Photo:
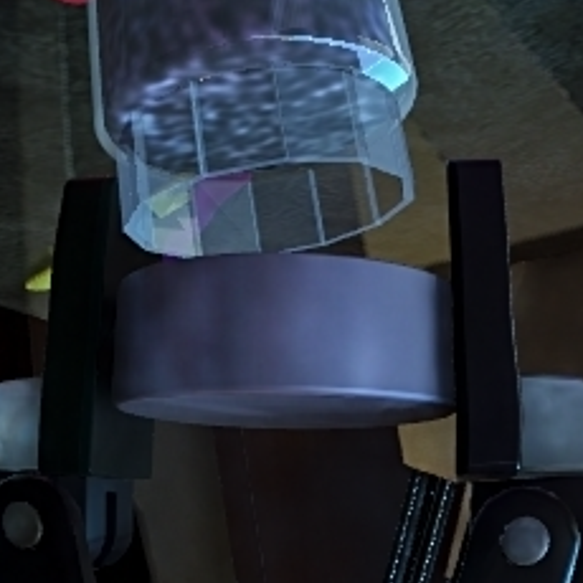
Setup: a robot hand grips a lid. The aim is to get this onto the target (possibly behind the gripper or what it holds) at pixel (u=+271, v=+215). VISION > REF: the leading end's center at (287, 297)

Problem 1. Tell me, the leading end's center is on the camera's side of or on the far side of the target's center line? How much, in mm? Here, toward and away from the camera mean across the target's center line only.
far side, 4.9 mm

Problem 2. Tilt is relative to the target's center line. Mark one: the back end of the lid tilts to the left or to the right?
left

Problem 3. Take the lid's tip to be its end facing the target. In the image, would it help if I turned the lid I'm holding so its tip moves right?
No

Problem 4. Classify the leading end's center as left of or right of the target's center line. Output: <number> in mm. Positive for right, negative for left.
0.4
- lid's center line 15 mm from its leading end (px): (285, 415)
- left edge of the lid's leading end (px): (122, 294)
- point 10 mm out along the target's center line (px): (283, 292)
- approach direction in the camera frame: [-0.16, -0.93, 0.33]
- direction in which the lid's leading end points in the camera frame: [0.01, -0.94, 0.34]
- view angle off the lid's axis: 76.9°
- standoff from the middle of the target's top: 9.6 mm
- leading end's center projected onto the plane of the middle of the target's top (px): (276, 226)
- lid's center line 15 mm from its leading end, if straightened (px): (306, 413)
